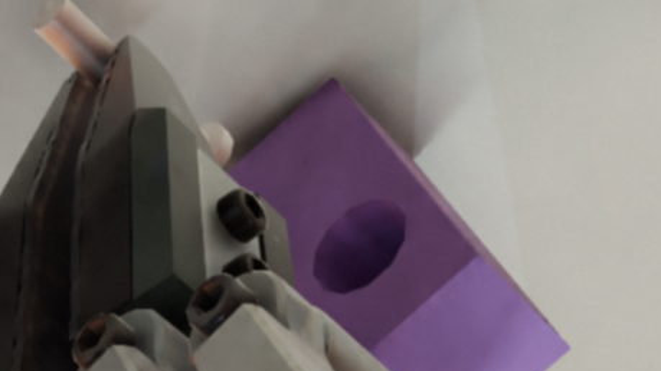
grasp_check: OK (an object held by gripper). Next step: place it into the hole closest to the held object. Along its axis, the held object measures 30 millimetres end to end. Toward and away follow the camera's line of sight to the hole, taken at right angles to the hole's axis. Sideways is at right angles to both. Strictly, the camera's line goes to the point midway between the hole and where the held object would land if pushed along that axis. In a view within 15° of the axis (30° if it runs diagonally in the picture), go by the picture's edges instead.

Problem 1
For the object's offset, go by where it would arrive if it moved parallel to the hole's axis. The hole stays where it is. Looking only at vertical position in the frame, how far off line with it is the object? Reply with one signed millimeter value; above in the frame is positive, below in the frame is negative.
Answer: -6 mm
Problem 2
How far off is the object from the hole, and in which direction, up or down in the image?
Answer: 6 mm down
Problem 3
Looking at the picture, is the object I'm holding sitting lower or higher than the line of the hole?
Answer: lower
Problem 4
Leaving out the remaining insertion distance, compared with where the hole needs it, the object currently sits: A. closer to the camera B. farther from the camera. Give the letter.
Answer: B
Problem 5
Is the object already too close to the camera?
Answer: No
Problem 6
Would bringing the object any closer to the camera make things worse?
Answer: No
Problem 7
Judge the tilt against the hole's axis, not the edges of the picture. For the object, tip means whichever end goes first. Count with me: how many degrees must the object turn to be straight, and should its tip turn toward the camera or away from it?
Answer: 3 degrees, away from the camera.
